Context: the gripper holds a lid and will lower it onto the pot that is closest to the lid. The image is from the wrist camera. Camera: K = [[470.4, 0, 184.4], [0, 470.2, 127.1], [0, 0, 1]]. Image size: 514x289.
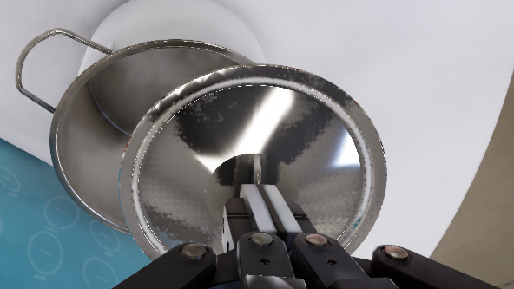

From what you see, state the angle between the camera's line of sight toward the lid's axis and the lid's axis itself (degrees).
31
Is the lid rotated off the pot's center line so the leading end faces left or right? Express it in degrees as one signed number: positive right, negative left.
+1
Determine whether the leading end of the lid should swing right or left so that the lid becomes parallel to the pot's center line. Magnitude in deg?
1° left
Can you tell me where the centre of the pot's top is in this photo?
(175, 155)
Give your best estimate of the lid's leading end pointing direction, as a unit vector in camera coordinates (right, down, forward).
[0.02, -0.39, 0.92]
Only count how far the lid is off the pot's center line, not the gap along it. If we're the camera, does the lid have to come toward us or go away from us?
toward us
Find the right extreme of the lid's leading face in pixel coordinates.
(366, 176)
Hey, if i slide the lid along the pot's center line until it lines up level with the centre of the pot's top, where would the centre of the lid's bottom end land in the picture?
(246, 170)
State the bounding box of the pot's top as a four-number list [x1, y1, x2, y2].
[49, 39, 299, 242]
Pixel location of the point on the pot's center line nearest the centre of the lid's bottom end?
(175, 173)
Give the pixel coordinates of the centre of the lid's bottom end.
(250, 188)
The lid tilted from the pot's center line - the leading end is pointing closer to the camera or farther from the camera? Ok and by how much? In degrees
10° farther
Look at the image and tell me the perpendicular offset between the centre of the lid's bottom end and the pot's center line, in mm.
30
